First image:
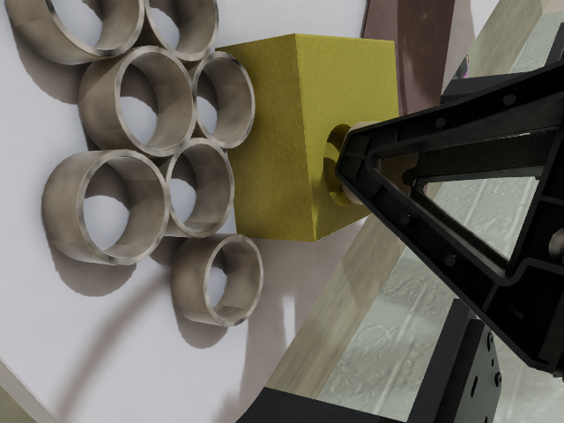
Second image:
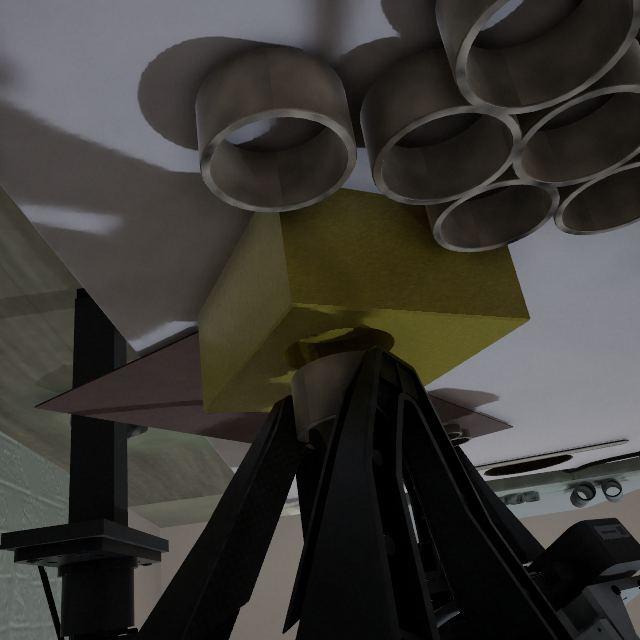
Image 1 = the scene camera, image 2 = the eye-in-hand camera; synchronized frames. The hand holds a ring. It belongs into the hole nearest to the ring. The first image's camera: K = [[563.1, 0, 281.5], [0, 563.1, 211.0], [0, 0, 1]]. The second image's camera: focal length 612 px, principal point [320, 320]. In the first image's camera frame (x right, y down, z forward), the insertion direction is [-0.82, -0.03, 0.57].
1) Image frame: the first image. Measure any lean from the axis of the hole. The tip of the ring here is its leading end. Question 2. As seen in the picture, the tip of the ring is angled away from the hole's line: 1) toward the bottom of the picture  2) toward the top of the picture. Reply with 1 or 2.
2
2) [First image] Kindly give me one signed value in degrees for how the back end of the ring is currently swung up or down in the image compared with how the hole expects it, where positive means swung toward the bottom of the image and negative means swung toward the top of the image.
+4°
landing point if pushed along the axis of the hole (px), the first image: [343, 163]
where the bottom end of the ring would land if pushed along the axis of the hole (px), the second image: [342, 350]
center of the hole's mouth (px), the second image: [338, 351]
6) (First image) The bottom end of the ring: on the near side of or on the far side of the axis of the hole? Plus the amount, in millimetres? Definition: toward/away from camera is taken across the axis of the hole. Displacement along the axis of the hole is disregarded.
near side, 0.9 mm
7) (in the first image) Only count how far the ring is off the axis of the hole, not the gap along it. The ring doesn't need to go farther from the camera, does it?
Yes, it does.
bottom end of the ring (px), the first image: [361, 163]
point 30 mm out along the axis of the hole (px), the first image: [435, 162]
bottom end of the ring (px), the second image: [346, 376]
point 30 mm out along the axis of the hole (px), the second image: [360, 481]
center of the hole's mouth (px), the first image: [344, 165]
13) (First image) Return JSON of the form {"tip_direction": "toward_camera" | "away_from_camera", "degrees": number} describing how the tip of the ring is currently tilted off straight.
{"tip_direction": "away_from_camera", "degrees": 4}
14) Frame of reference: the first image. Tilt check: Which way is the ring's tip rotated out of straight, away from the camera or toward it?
The tip is rotated 4° away from the camera.
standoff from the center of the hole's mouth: 6.6 mm
